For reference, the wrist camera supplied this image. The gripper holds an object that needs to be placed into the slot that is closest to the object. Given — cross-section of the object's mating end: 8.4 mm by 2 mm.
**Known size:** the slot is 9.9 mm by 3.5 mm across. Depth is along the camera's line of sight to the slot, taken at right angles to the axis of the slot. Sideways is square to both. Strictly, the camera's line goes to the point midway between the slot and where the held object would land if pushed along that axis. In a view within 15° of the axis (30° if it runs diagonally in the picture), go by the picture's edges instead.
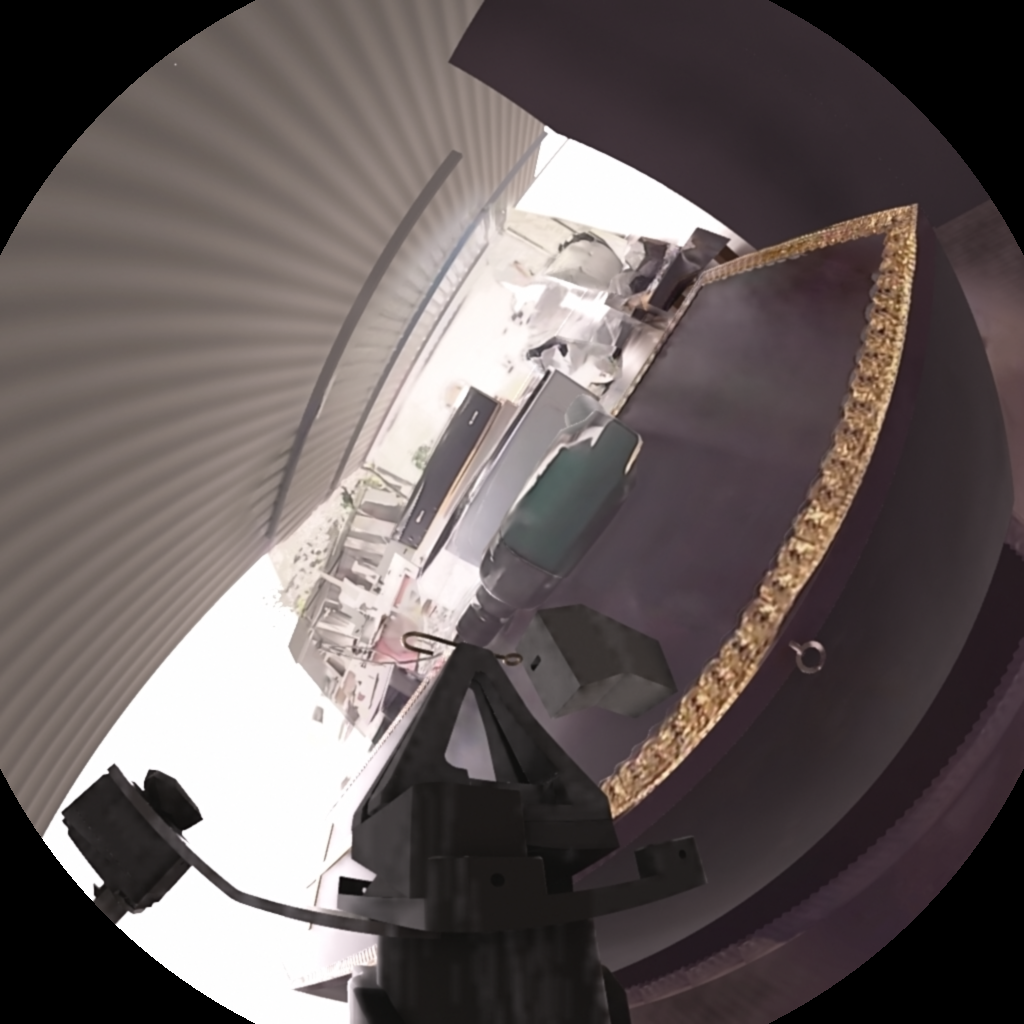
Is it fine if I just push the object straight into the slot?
Not yet. Tilt the object's rear end 21° down in the image, pivoting on its leading end. Shift the object 1.9 mm down in the image. Then slide it straight in.
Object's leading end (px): (521,661)
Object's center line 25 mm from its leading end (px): (466,648)
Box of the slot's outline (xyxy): [530, 654, 540, 671]
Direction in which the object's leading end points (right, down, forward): [0.88, 0.34, 0.33]
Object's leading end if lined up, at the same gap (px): (522,665)
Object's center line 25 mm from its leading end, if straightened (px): (466,671)
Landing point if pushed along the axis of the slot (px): (534,658)
